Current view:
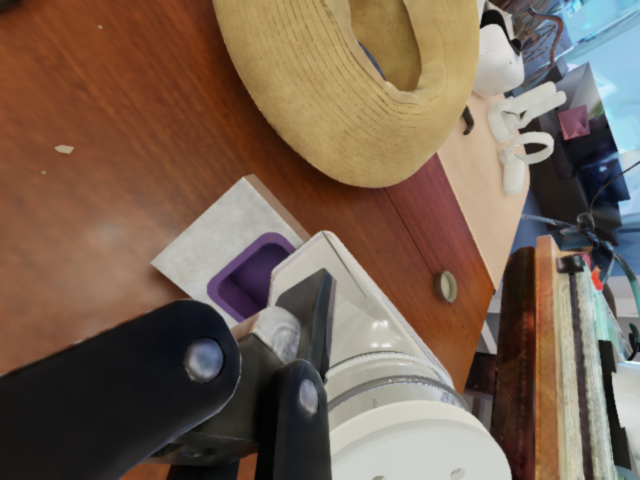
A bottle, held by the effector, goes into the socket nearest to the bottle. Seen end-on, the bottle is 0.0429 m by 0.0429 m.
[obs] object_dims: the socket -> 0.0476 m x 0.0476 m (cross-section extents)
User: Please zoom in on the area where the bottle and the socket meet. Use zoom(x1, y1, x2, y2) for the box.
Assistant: zoom(170, 90, 560, 480)
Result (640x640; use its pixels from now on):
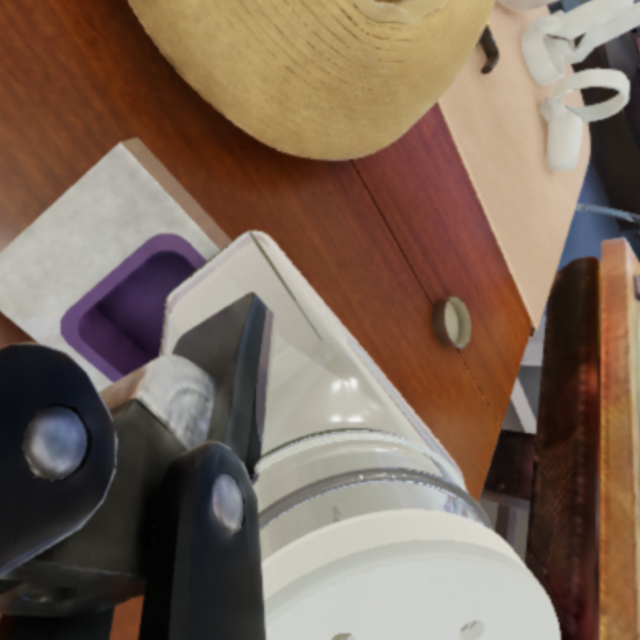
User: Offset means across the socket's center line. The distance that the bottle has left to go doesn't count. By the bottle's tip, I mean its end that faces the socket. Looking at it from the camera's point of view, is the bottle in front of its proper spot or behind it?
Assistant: front
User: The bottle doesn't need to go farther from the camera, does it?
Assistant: Yes, it does.
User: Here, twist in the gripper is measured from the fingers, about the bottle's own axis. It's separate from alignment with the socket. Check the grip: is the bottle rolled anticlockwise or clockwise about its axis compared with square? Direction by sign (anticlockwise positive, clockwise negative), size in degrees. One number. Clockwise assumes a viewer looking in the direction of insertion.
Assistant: 0
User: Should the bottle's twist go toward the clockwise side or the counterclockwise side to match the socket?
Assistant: counterclockwise
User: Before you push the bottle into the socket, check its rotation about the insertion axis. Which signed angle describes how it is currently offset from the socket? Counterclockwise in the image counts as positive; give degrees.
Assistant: -2°
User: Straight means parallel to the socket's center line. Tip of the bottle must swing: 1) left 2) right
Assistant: 2
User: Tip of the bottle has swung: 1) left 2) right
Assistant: 1
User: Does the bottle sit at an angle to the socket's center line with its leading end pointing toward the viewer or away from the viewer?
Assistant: away
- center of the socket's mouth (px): [165, 331]
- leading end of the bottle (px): [245, 304]
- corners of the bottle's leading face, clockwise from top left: [157, 300], [256, 220], [327, 309], [236, 381]
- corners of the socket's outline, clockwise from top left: [67, 327], [168, 240], [259, 334], [163, 410]
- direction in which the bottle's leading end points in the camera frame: [-0.14, -0.26, 0.96]
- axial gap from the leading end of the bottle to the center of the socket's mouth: 0.3 cm
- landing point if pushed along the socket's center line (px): [245, 301]
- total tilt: 4°
